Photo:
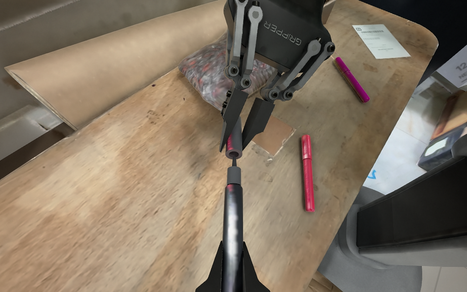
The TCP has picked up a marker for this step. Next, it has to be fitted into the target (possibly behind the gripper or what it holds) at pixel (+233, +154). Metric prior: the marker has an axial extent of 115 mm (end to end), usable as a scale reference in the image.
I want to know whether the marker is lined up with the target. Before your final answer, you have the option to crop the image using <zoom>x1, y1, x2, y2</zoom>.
<zoom>200, 110, 300, 210</zoom>
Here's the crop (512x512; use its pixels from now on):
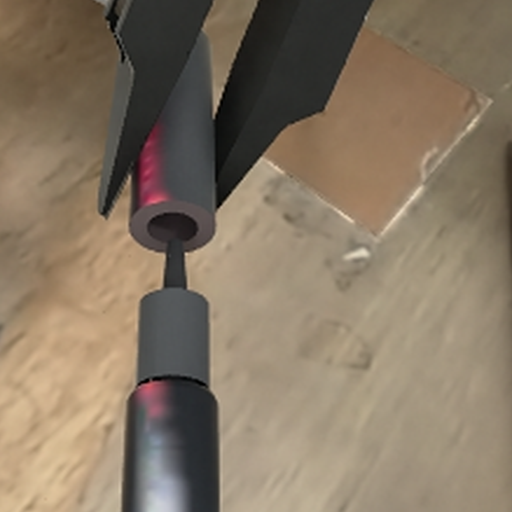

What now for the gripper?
Tilt the marker's tail end 5° towards the camera, pivoting on its leading end. Then guide it straight in.

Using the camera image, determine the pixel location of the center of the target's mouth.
[172, 228]

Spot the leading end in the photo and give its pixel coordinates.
[175, 241]

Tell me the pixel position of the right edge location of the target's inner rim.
[198, 228]

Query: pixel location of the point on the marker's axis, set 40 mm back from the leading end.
[170, 469]

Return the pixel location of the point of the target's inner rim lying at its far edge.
[172, 243]

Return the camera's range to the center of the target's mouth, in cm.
17.1 cm

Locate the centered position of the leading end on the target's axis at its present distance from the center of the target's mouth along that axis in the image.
[172, 242]

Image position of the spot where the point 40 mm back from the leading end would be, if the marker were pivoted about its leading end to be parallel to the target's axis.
[173, 461]

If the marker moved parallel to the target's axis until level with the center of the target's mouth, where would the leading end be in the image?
[175, 227]
